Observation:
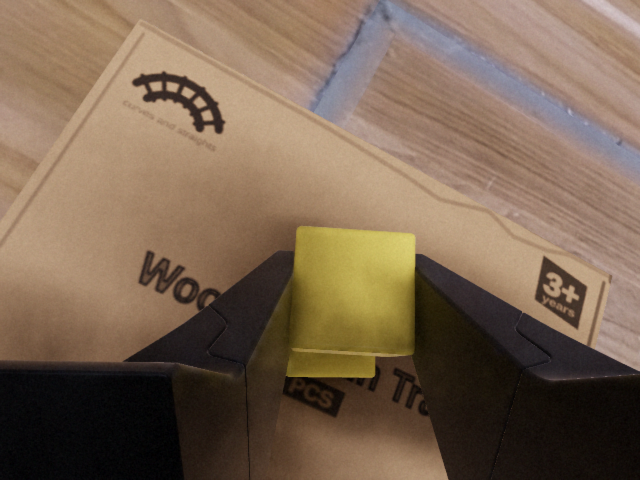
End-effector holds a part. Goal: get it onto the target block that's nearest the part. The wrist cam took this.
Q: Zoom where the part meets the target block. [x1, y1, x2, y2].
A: [180, 170, 460, 450]
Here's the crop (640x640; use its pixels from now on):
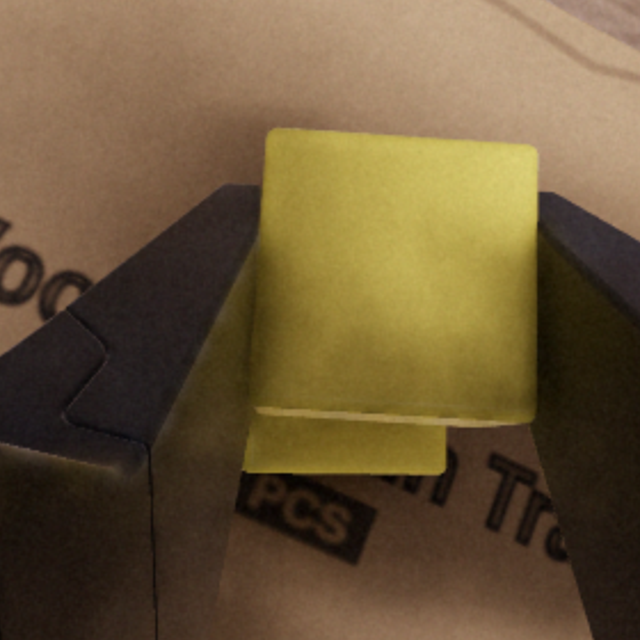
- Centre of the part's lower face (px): (374, 304)
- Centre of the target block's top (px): (350, 365)
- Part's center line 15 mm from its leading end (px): (387, 285)
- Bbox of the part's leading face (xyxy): [252, 187, 488, 428]
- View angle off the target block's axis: 16°
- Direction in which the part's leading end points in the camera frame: [-0.04, 0.26, 0.97]
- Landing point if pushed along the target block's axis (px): (346, 311)
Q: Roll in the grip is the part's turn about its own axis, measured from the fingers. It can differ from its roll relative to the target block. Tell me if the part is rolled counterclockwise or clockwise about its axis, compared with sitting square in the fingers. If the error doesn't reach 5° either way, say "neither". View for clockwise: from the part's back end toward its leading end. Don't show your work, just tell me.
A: neither
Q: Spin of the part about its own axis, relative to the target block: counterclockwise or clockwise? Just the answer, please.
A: Clockwise
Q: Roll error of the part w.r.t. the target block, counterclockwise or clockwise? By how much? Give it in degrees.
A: 2° clockwise
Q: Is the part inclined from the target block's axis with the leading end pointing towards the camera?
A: No
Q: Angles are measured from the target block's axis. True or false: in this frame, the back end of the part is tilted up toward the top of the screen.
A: True
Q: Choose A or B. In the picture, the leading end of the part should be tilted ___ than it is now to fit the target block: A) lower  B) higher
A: B
